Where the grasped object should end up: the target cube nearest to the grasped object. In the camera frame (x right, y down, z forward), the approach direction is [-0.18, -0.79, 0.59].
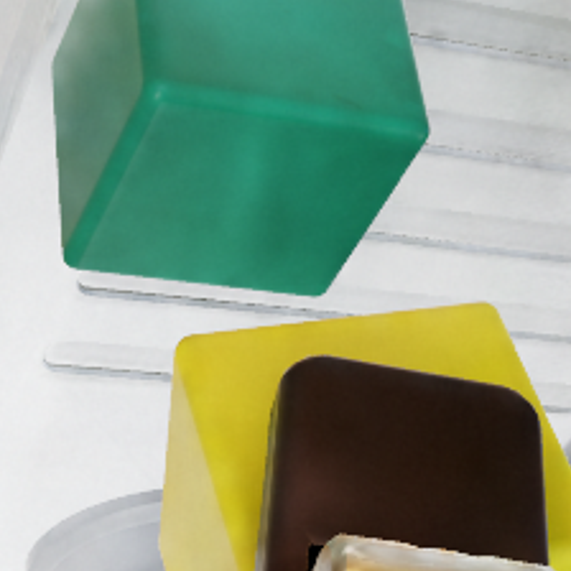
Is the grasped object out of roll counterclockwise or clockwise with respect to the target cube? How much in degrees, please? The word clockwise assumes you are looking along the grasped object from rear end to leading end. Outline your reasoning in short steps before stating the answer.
Across its leading end, its midline runs from (161, 441) to (472, 400)
Matched to the target cube, that would run from (168, 414) to (461, 425)
So it's rolled about 14° counterclockwise
Final answer: 14° counterclockwise
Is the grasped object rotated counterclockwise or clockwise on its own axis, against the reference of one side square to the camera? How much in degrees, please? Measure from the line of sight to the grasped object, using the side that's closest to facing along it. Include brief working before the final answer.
Across its leading end, its midline runs from (161, 441) to (472, 400)
Square to the camera, that would run from (167, 475) to (472, 366)
So it's rolled about 19° clockwise
Final answer: 19° clockwise
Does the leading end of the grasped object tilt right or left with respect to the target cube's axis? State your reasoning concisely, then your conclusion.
Leading end at (321, 420)
10 mm back along its center line: (350, 503)
If it were straight, that would be at (337, 515)
The difference has a component of 14.2 px right
At about 11.22 px/mm, that's 14.2 / 11.22 = 1.3 mm
Its rear end leans asin(1.3 / 10) = 7° that way, so its leading end points left
Final answer: left
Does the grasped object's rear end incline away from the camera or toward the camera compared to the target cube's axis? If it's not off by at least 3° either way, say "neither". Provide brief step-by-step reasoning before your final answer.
Leading end at (321, 420)
10 mm back along its center line: (350, 503)
If it were straight, that would be at (337, 515)
The difference has a component of 7.8 px toward the camera
At about 5.27 px/mm, that's 7.8 / 5.27 = 1.5 mm
Its rear end leans asin(1.5 / 10) = 9° that way, so its leading end points away from the camera
Final answer: toward
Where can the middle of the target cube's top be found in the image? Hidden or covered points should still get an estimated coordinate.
(246, 207)
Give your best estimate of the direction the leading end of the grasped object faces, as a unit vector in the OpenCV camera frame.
[-0.30, -0.67, 0.68]
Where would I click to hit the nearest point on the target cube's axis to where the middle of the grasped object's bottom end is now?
(281, 425)
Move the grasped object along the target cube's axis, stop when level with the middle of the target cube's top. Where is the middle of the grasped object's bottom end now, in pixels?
(283, 203)
